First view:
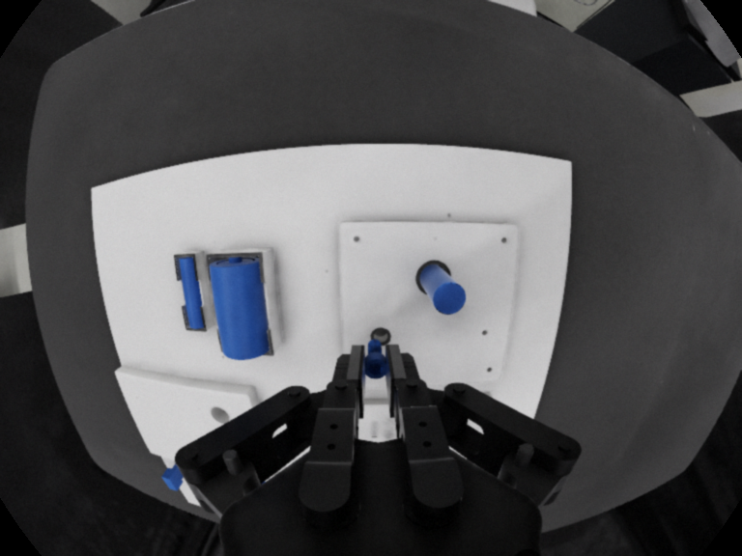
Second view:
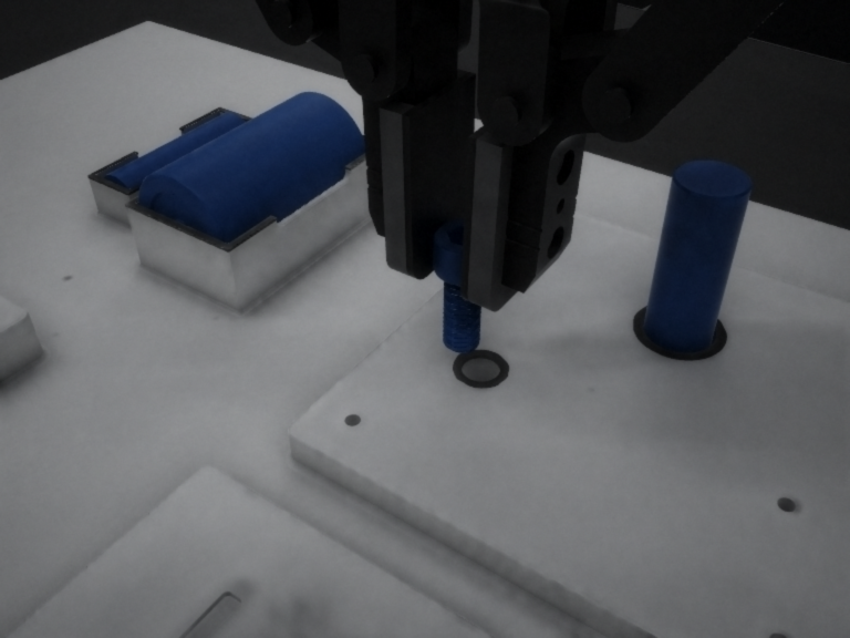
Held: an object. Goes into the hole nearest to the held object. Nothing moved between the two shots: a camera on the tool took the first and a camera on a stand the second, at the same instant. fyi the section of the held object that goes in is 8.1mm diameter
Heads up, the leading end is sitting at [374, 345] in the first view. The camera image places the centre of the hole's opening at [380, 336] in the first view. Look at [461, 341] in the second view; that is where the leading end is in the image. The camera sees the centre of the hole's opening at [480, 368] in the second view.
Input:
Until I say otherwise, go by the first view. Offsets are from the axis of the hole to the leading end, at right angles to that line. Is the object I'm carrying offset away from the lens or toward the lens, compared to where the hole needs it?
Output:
It's offset away from the lens.
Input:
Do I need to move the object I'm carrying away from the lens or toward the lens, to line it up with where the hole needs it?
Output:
I need to move it toward the lens.
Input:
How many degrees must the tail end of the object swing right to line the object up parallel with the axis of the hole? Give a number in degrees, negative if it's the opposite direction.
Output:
-1
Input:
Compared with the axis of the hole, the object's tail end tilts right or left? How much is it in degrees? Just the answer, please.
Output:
right, 1°
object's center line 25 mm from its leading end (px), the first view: [375, 366]
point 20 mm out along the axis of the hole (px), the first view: [381, 351]
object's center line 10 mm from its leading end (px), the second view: [462, 306]
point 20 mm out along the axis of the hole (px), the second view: [483, 298]
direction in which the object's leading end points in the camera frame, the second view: [0.01, 0.76, 0.65]
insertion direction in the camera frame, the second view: [0.01, 0.77, 0.63]
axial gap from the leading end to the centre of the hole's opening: 7.4 mm
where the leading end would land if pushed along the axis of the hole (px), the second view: [460, 366]
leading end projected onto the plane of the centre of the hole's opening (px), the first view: [374, 339]
